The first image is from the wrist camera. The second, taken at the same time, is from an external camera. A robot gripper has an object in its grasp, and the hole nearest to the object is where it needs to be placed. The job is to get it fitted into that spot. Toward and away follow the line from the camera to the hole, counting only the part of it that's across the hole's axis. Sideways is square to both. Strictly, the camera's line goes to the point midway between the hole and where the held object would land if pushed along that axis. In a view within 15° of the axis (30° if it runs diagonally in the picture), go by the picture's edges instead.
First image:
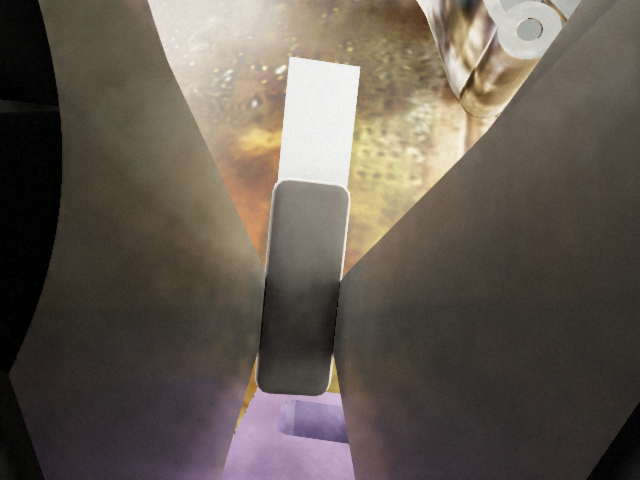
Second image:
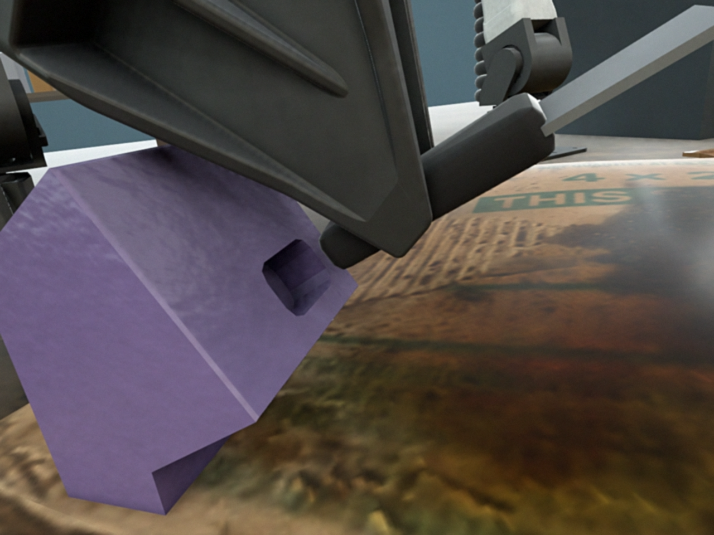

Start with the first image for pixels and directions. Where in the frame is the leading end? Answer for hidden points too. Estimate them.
(291, 389)
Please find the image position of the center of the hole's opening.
(322, 420)
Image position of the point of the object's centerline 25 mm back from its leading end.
(300, 298)
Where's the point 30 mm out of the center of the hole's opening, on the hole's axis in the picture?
(331, 314)
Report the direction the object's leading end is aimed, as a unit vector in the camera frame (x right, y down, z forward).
[-0.10, 0.99, 0.06]
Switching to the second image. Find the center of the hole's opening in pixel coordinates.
(299, 274)
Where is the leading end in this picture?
(334, 242)
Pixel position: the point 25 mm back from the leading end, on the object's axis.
(415, 194)
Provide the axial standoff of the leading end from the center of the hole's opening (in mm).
8
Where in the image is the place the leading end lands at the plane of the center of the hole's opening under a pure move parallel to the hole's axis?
(311, 258)
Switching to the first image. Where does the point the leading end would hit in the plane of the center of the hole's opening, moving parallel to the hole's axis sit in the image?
(289, 418)
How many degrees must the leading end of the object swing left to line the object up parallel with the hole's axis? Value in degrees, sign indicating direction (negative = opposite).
-1
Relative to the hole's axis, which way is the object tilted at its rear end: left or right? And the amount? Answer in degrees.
1° right
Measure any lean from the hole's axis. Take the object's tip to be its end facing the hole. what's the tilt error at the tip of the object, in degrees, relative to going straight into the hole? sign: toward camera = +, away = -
+3°
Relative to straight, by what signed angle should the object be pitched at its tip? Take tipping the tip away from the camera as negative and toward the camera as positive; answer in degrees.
-3°
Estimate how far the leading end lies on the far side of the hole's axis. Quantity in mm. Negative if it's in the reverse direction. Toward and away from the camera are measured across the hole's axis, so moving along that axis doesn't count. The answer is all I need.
0
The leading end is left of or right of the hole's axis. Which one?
left
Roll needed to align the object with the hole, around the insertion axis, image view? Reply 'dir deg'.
cw 10
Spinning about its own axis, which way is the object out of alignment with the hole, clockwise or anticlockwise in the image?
It's out anticlockwise.
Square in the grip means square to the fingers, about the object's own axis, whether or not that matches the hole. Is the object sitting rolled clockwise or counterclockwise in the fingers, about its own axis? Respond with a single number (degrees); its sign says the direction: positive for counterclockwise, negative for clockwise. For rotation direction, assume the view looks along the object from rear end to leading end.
1
